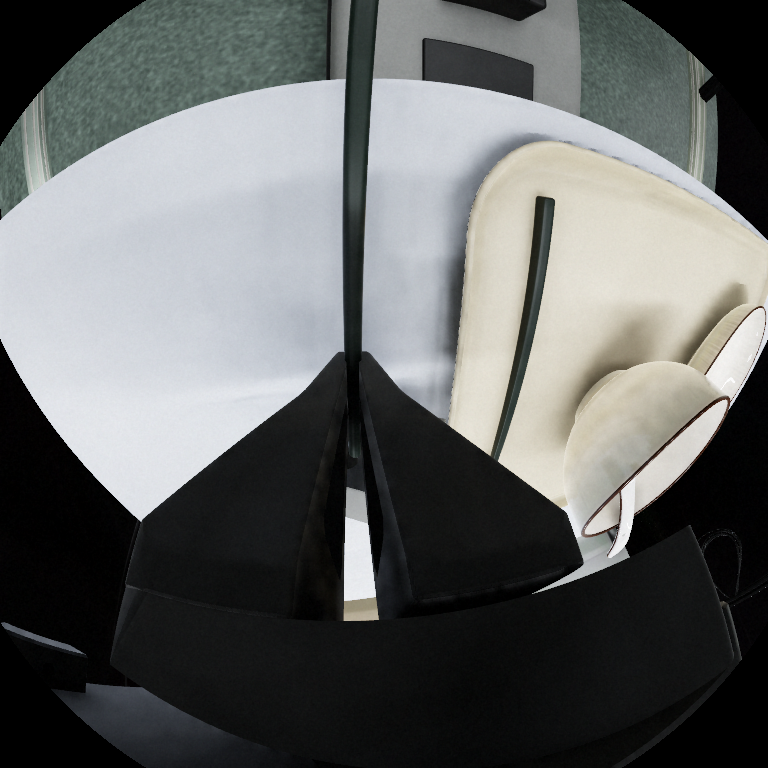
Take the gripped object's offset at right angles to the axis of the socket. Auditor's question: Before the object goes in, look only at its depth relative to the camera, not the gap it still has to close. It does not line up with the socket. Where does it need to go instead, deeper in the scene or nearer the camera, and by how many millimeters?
Deeper in the scene, 1.0 mm

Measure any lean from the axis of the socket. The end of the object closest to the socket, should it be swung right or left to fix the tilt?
It should be swung right.

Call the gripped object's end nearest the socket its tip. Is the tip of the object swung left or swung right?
It's swung left.

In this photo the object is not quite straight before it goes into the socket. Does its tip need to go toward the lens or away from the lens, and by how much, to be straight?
Toward the lens, 2°

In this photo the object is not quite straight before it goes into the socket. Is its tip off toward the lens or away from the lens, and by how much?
Away from the lens, 2°

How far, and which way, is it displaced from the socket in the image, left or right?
3.2 mm right

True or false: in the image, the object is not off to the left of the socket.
True

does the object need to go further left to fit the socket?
yes
